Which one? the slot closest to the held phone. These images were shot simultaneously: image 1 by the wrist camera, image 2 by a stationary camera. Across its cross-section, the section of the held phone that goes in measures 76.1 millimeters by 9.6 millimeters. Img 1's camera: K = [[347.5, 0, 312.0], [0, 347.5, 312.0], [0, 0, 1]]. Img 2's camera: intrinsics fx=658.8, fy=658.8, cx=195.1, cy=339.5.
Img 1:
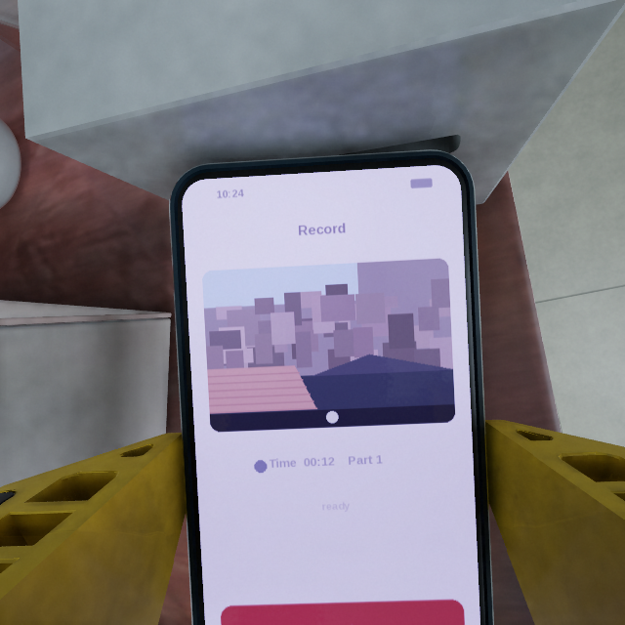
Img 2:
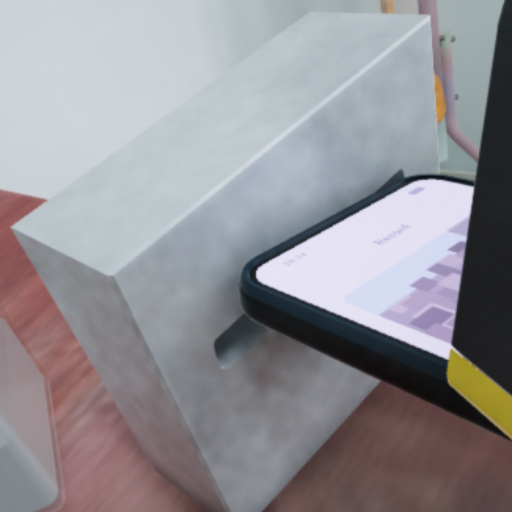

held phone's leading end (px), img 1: [318, 160]
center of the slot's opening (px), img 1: [312, 168]
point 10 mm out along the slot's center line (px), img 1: [314, 203]
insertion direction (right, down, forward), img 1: [-0.05, -1.00, -0.01]
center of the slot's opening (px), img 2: [318, 263]
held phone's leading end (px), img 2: [328, 230]
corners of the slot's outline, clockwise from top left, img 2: [211, 343], [403, 166], [406, 198], [223, 373]
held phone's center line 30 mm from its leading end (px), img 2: [436, 264]
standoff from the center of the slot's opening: 1.9 mm
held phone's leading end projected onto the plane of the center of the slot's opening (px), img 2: [322, 229]
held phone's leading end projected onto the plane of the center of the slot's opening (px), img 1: [318, 153]

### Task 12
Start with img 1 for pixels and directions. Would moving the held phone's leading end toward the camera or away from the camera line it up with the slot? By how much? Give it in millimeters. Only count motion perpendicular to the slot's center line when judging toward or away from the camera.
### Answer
away, 9.0 mm

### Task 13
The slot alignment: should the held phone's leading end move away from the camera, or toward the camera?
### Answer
away

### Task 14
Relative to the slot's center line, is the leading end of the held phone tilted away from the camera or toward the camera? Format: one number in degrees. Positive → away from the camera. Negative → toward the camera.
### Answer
0

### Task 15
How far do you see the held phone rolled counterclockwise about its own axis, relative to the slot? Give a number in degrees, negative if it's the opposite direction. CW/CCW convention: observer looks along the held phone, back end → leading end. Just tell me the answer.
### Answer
-14

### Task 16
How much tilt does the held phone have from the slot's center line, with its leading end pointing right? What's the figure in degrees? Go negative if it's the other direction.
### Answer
0

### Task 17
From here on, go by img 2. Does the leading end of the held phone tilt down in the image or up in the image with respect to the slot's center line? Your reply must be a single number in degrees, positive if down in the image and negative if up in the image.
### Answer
0

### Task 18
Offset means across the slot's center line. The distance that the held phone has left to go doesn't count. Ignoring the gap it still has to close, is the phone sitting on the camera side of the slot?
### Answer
Yes
